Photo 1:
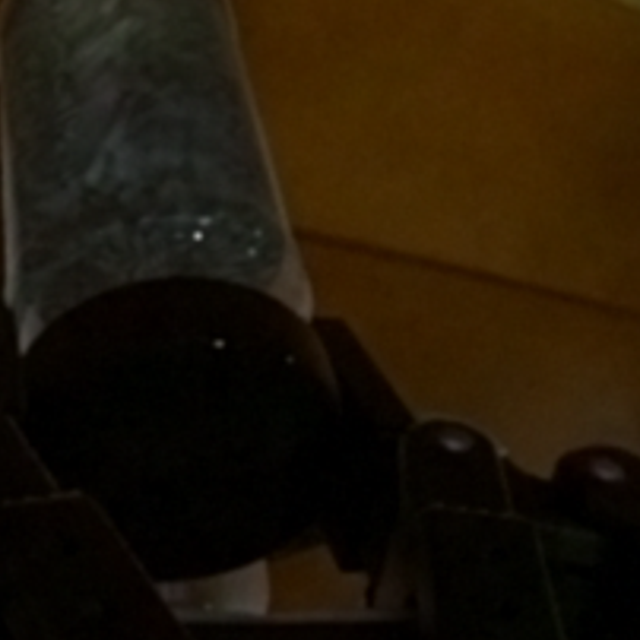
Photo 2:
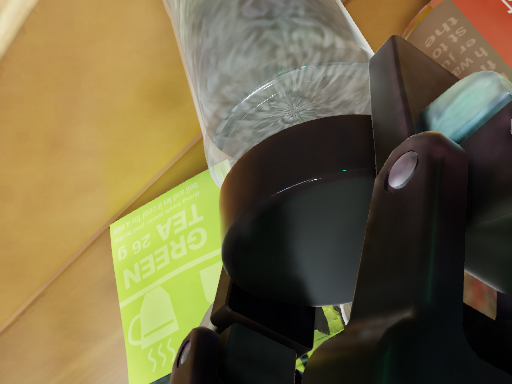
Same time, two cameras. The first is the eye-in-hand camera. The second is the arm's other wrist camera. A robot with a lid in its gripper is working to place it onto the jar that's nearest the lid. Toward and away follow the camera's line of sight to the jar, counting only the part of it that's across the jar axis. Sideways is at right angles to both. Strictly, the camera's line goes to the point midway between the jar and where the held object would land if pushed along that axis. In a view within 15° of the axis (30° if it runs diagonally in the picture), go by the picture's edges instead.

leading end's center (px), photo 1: [169, 408]
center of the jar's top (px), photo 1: [161, 333]
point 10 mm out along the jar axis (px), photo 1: [169, 389]
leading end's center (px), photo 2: [330, 198]
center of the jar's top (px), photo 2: [310, 149]
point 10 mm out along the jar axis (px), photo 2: [326, 185]
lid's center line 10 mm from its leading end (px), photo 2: [339, 240]
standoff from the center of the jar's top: 13 mm
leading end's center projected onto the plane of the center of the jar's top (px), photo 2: [308, 150]
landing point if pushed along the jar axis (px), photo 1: [159, 333]
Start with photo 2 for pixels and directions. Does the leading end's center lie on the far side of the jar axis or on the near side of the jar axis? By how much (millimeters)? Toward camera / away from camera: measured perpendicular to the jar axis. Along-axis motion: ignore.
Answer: 0 mm
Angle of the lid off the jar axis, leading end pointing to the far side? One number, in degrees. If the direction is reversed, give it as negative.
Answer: 8
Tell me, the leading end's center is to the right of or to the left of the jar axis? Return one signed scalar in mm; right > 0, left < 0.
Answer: 0
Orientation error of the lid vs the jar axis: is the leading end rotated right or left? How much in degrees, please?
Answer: 8° right
